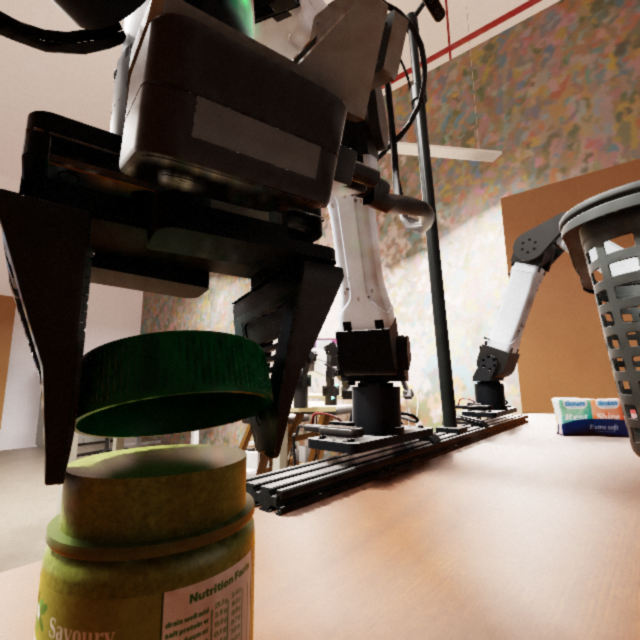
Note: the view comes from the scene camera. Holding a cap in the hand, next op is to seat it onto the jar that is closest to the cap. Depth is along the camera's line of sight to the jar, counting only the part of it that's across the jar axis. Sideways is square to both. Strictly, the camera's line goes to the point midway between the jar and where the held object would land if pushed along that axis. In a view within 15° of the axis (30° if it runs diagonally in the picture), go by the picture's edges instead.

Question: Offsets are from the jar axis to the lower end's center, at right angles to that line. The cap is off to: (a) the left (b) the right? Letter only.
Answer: b
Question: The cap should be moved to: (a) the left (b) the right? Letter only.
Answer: a
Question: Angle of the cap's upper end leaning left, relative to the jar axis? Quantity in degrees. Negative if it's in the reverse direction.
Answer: +5
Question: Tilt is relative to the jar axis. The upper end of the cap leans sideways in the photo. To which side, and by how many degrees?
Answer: Left, 5°
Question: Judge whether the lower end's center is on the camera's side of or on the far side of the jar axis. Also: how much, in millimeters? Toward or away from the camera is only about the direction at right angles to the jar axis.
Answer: Camera's side, 5.8 mm
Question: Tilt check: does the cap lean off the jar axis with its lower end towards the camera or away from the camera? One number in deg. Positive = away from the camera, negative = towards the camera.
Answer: -16
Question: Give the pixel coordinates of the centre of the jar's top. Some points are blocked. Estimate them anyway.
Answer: [162, 457]
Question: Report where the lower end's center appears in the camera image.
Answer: [180, 417]
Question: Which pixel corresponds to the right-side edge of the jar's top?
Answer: [246, 451]
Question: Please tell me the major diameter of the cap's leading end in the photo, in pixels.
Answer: 206 px
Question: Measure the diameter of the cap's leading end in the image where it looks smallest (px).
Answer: 40 px
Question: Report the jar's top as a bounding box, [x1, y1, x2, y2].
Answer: [64, 444, 246, 477]
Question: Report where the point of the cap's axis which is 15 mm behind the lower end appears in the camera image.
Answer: [178, 377]
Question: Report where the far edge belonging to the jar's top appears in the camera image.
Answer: [164, 445]
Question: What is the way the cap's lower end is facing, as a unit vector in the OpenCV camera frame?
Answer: [0.19, 0.90, -0.38]
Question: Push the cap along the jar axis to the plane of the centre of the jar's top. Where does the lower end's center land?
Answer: [178, 459]
